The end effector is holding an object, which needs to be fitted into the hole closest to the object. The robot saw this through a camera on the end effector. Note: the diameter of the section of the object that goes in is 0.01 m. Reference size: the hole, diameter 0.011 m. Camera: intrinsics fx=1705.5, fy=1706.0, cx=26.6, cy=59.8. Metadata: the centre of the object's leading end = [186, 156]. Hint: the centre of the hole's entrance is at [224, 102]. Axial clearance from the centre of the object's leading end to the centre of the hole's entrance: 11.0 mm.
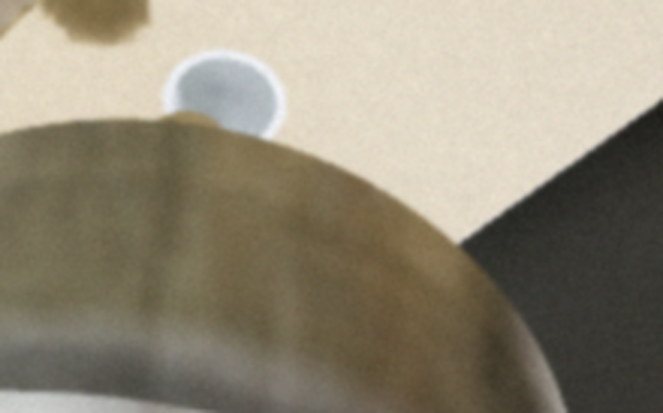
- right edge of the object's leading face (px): [236, 165]
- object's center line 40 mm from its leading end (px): [157, 374]
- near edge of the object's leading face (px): [194, 111]
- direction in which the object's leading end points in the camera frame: [0.14, -0.38, 0.91]
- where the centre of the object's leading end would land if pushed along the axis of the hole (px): [198, 97]
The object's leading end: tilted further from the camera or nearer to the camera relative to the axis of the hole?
further
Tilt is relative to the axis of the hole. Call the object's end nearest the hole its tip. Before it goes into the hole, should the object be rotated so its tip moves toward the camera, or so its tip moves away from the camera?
It should be rotated so its tip moves toward the camera.
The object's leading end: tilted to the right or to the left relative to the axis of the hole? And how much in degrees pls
left, 2 degrees
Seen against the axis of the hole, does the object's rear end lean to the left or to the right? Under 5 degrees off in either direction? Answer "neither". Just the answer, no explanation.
neither
